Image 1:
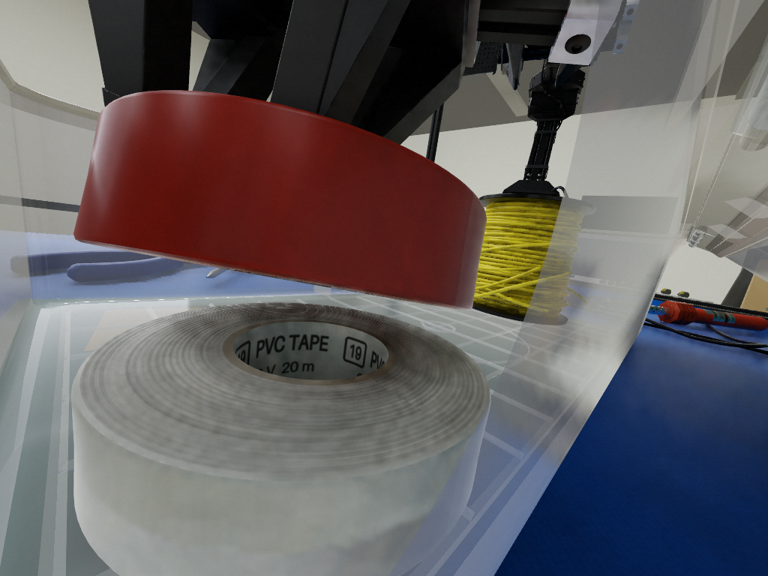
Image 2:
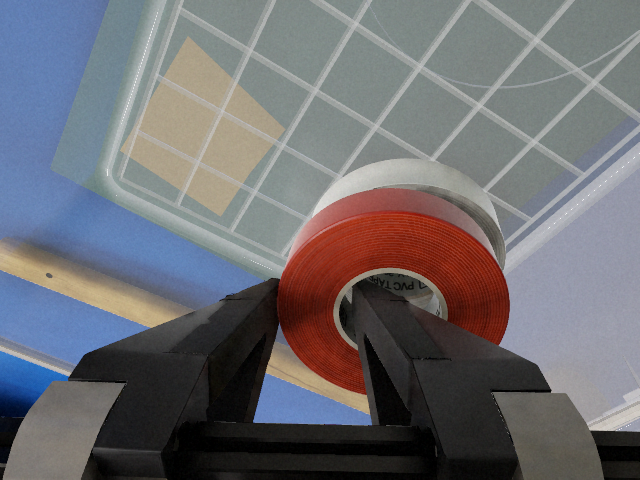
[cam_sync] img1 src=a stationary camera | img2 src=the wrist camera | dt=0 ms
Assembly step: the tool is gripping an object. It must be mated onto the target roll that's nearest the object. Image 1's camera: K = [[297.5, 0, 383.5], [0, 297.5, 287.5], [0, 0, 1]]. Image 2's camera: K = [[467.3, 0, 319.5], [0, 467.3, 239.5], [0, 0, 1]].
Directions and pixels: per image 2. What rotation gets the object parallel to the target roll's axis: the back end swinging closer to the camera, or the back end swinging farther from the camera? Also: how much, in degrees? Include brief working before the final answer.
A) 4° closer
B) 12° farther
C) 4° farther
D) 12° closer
Leading end at (388, 284)
10 mm back along its center line: (389, 301)
If it were straight, that would be at (389, 305)
The difference has a component of 4.1 px closer to the camera
At about 2.07 px/mm, that's 4.1 / 2.07 = 2.0 mm
Its back end leans asin(2.0 / 10) = 12° that way, so its leading end points farther from the camera
Final answer: B
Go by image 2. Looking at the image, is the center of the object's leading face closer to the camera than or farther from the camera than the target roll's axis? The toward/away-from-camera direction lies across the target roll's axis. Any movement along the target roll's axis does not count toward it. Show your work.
Image 2: leading end at (388, 284), target roll at (402, 266)
Image 1: leading end at (304, 282), target roll at (315, 344)
Let g be the gap along the axis, d the offset away from image 2's camera, and s the offset to the right in image 2
s ≈ -5.2 mm
In image 2 it looks 5.8 mm out along the axis: 0.68 g + 0.73 d + 0.02 s = 5.8
In image 1 it looks 13.2 mm out along the axis: 0.93 g - 0.35 d - 0.11 s = 13.2
Solving: g = 12.3 mm, d = -3.4 mm
Final answer: closer
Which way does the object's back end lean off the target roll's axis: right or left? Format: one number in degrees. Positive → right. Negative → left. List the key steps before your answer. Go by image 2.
Leading end at (388, 284)
10 mm back along its center line: (389, 301)
If it were straight, that would be at (389, 305)
The difference has a component of 0.2 px right
At about 3.05 px/mm, that's 0.2 / 3.05 = 0.1 mm
Its back end leans asin(0.1 / 10) = 1° that way, so its leading end points left
Final answer: 1
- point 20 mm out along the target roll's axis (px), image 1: (325, 252)
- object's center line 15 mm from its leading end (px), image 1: (316, 217)
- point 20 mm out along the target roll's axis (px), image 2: (404, 307)
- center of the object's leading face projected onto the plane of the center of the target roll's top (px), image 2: (388, 260)
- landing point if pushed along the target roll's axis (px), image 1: (299, 335)
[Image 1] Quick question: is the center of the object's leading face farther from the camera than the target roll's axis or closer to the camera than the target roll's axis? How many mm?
farther, 5.0 mm
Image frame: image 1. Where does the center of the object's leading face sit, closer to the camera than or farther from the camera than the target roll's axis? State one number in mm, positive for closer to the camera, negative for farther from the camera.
-5.0
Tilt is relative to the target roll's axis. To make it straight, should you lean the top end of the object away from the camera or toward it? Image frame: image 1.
toward
